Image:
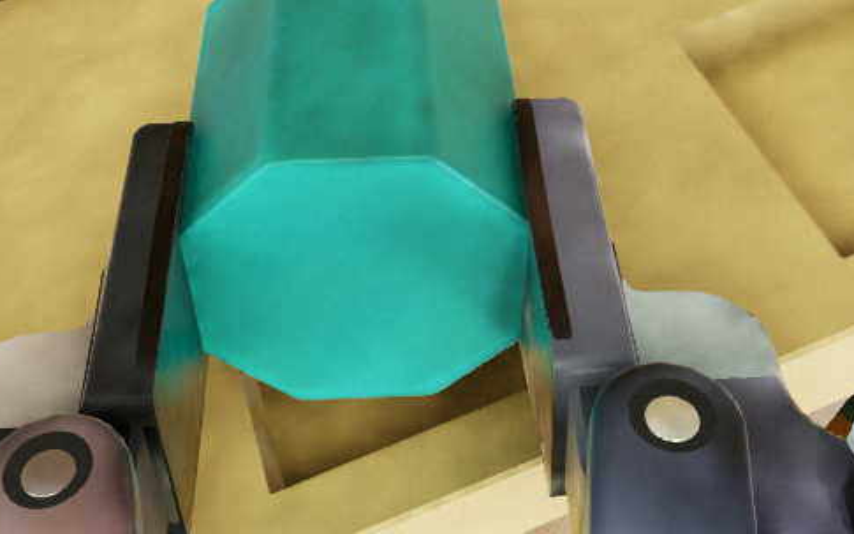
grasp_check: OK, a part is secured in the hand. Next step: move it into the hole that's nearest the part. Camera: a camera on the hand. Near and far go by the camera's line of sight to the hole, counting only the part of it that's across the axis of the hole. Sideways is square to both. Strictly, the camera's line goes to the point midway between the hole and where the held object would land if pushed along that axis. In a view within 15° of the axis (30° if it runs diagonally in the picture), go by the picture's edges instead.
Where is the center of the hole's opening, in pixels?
(374, 286)

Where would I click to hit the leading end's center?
(363, 264)

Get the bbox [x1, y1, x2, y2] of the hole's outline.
[202, 118, 583, 495]

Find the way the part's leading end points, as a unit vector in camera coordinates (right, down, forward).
[0.01, 0.76, 0.65]

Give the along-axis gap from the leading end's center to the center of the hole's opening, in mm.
4.9

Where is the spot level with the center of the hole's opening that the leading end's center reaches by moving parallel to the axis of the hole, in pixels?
(372, 284)

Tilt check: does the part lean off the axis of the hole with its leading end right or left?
left

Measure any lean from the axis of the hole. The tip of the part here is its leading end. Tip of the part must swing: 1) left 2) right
2

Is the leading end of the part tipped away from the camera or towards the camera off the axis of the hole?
towards

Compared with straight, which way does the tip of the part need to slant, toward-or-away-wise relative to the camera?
Away from the camera

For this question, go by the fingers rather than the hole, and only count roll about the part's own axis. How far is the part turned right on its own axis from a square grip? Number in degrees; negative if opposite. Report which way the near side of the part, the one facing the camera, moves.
-0.7

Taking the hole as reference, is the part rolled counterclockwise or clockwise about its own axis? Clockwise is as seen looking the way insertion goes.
clockwise

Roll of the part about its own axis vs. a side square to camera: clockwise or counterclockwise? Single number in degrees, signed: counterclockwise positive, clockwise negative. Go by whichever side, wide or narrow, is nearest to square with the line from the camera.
-1.0
